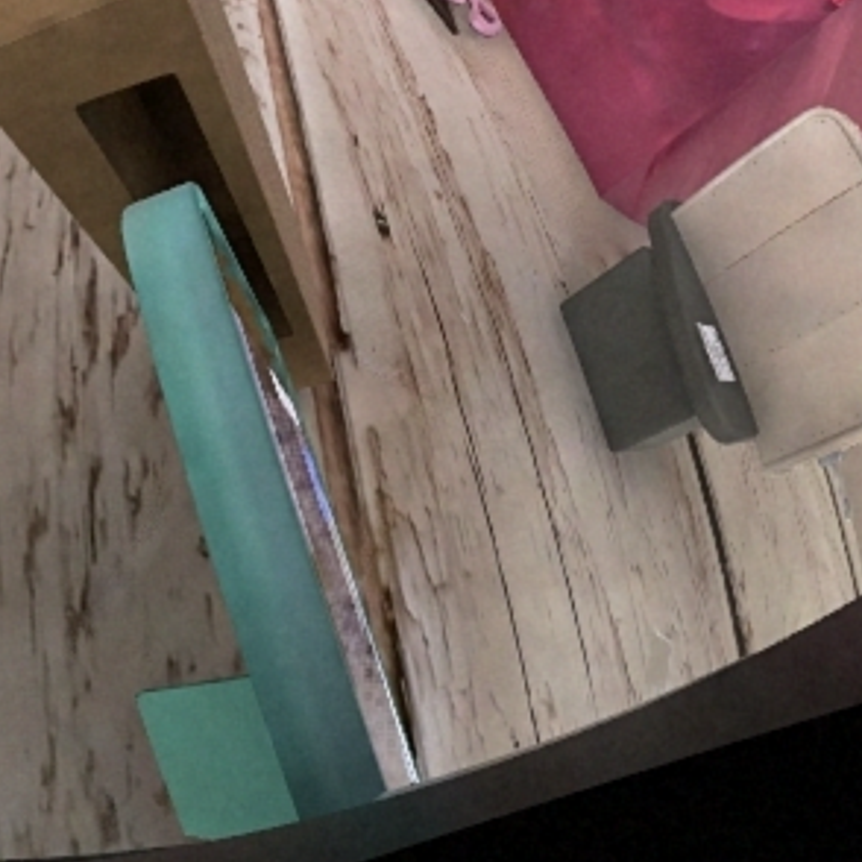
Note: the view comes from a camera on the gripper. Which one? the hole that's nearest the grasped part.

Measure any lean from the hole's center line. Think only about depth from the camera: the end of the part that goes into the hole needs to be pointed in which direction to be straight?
Away from the camera
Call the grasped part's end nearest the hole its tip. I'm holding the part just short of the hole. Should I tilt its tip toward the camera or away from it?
Away from the camera.
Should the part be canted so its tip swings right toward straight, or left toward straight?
Right
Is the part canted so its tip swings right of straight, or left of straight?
Left
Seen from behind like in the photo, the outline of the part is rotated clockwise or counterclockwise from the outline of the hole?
clockwise
